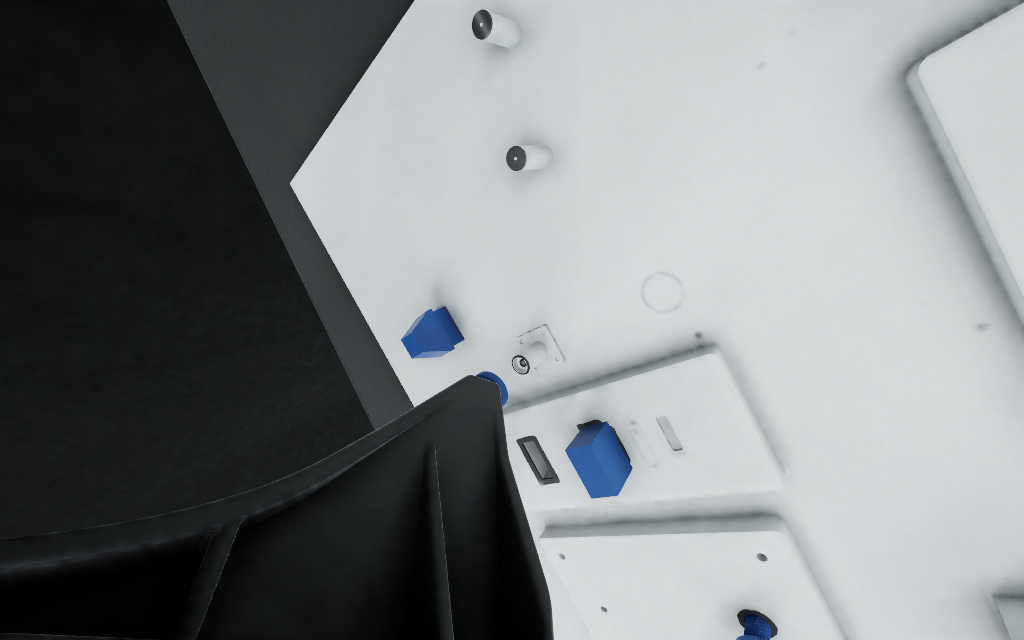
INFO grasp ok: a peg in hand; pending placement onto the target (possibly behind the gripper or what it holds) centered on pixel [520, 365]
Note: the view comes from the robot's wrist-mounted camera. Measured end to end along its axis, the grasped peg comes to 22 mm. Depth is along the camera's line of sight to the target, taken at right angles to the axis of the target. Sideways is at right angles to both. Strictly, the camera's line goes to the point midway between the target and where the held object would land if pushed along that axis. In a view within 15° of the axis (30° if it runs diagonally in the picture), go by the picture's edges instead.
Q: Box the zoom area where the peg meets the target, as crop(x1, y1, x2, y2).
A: crop(450, 330, 550, 430)
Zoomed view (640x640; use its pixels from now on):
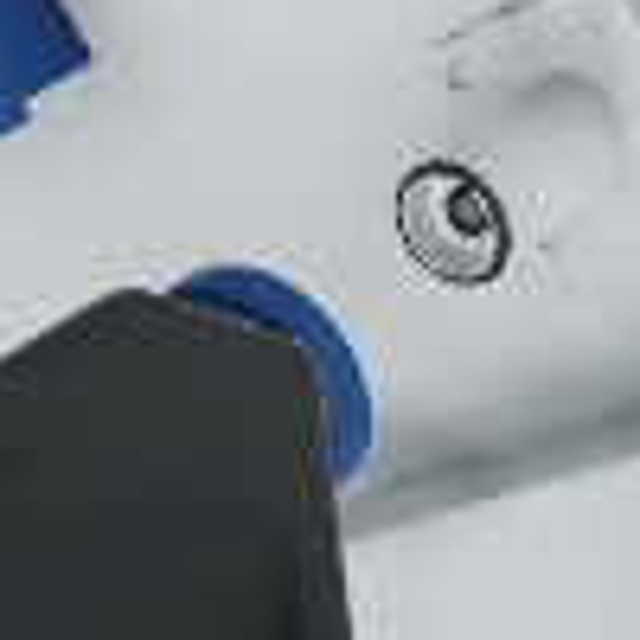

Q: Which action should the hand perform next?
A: It's lined up and straight, so push it straight on.
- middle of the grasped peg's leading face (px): (265, 379)
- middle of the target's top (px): (448, 227)
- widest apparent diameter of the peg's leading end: 263 px
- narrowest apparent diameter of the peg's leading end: 184 px
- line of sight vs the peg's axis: 45.6°
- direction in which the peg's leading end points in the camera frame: [0.52, -0.33, 0.79]
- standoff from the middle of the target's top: 20 mm
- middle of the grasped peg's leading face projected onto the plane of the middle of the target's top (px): (454, 230)
